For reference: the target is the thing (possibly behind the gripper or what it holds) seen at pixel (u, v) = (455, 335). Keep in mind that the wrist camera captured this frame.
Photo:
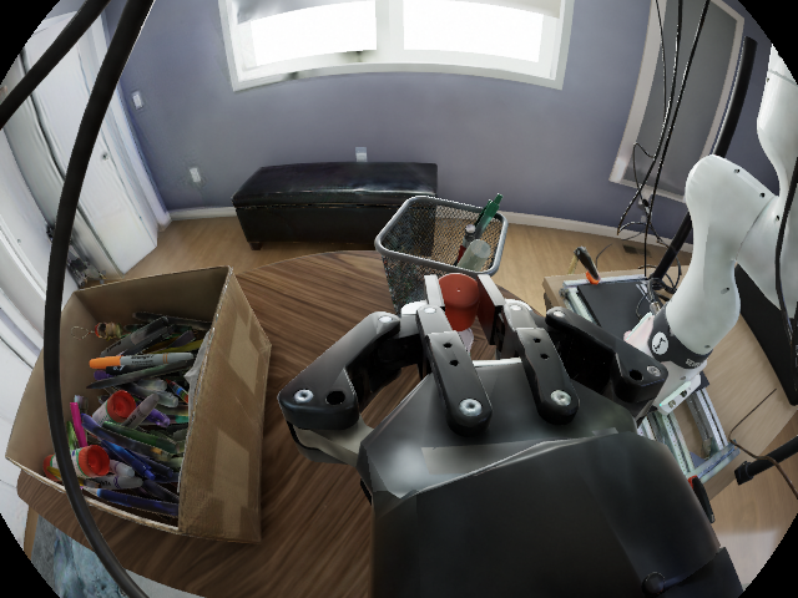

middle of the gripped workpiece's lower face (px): [453, 313]
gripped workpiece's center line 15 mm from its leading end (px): [456, 297]
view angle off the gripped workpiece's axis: 38°
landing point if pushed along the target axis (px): [449, 334]
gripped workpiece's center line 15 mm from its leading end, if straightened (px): [456, 295]
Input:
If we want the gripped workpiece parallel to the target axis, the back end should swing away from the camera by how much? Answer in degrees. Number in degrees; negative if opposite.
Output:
+3
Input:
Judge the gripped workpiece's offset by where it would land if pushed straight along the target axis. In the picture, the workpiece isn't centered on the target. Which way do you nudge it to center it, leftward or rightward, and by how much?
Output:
Rightward, 4.2 mm
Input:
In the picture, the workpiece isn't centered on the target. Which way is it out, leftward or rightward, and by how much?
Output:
Leftward, 4.2 mm
